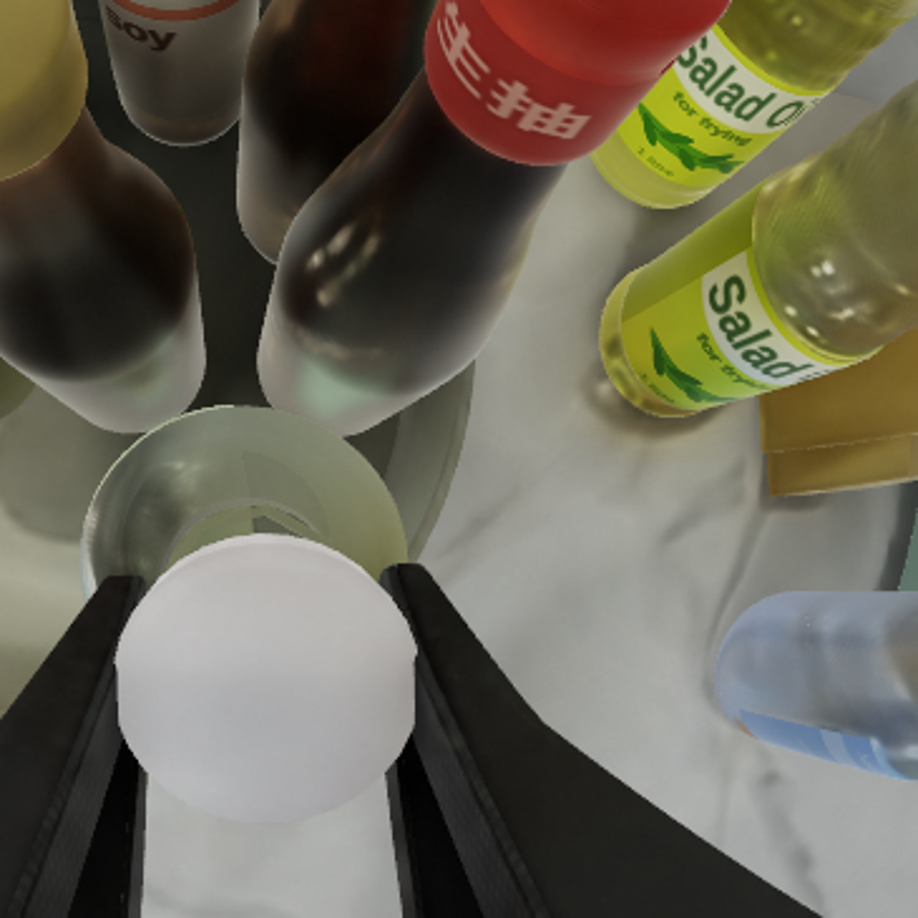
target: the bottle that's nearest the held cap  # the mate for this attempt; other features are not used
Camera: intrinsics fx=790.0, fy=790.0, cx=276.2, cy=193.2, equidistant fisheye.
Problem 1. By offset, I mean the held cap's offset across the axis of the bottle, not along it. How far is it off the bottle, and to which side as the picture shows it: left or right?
0.7 mm to the right

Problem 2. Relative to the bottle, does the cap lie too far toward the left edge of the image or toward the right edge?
It lies too far toward the right edge.

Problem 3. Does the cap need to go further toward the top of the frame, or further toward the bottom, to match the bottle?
Further toward the top

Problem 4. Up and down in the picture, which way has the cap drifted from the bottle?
Down

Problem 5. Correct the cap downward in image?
No

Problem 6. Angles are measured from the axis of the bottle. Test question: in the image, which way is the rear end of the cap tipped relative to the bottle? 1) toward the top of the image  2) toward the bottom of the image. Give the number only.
2
